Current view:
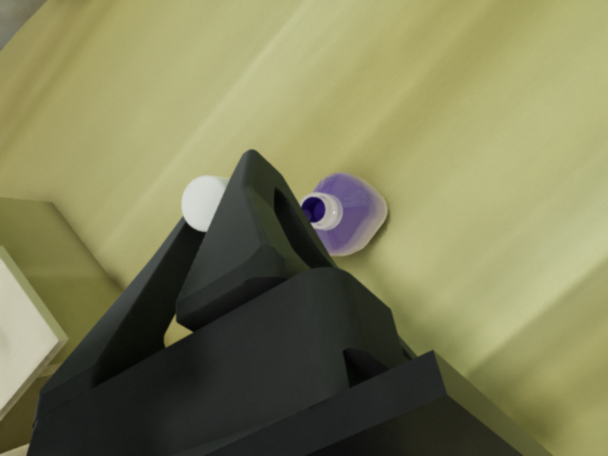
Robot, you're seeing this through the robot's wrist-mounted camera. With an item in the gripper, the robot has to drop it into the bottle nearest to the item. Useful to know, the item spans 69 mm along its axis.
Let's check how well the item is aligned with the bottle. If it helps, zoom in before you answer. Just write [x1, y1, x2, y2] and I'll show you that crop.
[250, 170, 350, 270]
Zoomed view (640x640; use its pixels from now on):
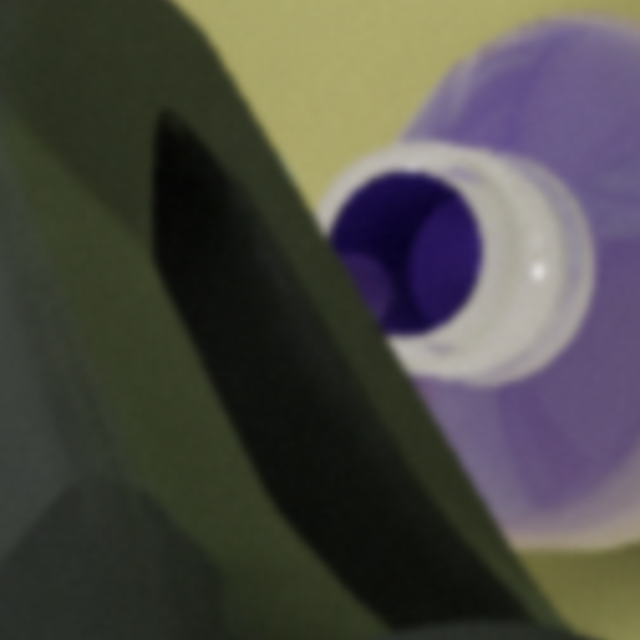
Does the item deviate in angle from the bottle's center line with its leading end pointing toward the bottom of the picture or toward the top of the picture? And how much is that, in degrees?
Can't tell exactly from this view: somewhere between 40.0 deg up and 5.0 deg down. I'd look again from closer, or from another side.
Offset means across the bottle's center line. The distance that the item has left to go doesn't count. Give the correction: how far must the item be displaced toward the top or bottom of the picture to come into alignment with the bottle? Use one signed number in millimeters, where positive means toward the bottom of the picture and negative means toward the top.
-2.5 mm
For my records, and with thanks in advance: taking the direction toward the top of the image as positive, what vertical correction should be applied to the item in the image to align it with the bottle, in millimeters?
+2.5 mm
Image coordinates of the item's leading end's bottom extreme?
[362, 328]
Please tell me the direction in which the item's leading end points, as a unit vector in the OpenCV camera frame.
[0.38, 0.03, 0.92]
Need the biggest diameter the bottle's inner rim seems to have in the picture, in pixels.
163 px
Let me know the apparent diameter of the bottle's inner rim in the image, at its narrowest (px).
149 px
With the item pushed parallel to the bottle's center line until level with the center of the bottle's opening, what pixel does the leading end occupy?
[371, 293]
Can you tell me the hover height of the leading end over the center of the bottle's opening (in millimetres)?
0.5 mm
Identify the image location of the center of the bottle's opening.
[403, 253]
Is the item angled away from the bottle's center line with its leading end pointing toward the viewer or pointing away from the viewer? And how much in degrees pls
Hard to tell from this view: probably between 38.0 deg toward and 7.0 deg away. A closer look or another angle would help.
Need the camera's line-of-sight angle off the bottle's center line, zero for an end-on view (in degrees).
21.7 deg
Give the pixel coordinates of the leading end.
[368, 293]
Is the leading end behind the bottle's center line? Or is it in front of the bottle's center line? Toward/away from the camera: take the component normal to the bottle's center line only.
Behind
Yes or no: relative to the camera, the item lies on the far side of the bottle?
Yes
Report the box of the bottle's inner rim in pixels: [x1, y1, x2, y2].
[328, 172, 479, 334]
